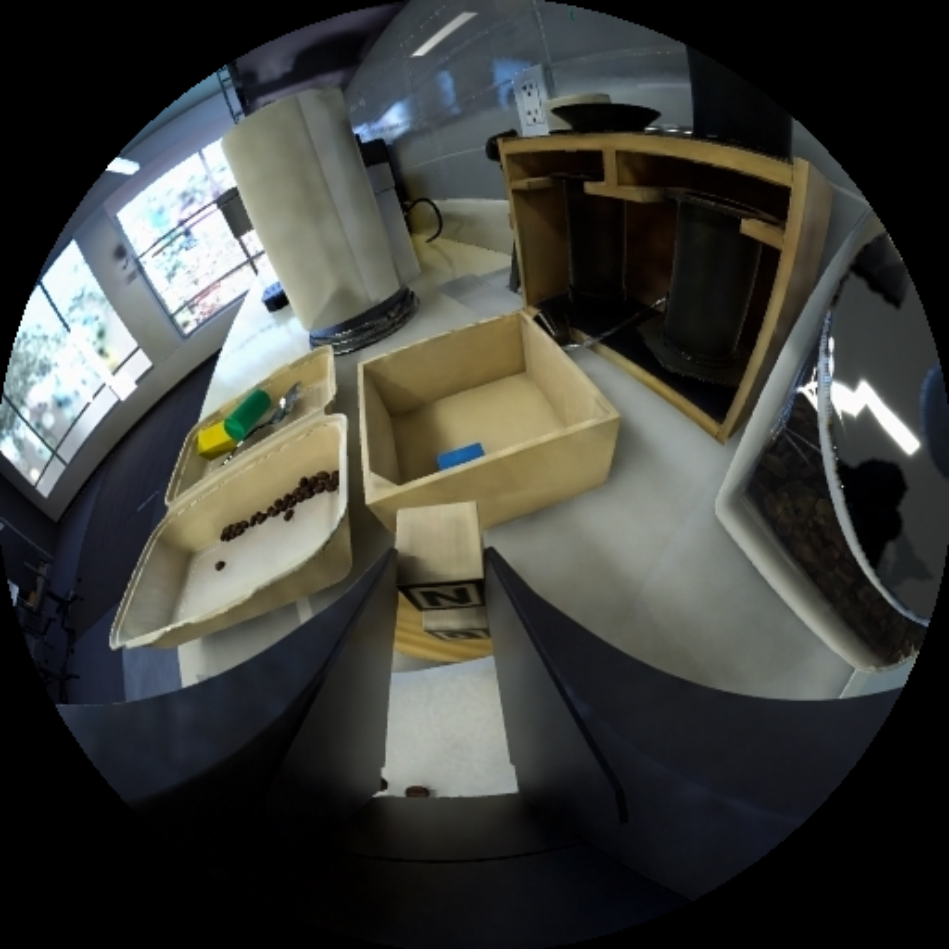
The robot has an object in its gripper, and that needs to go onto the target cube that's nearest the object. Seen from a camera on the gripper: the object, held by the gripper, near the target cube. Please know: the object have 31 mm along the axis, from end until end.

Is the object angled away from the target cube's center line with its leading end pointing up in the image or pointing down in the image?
Down
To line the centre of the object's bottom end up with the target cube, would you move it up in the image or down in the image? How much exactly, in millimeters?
Down, 6 mm
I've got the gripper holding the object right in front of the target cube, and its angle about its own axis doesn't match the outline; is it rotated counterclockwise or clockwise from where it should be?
It's rotated 3° counterclockwise from where it should be.
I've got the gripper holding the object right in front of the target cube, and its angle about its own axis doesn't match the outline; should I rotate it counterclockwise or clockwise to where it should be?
Rotate it 3° clockwise.
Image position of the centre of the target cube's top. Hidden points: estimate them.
(453, 598)
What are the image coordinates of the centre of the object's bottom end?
(452, 575)
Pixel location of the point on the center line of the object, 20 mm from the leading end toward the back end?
(443, 554)
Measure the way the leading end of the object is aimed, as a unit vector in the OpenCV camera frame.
[0.09, 0.63, 0.77]
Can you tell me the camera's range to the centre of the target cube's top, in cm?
14.9 cm
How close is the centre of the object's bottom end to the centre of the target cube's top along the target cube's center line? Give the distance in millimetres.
13 mm
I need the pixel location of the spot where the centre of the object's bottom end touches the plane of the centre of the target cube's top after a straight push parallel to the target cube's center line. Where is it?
(459, 584)
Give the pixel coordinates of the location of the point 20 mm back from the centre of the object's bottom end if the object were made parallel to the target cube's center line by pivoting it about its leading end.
(438, 558)
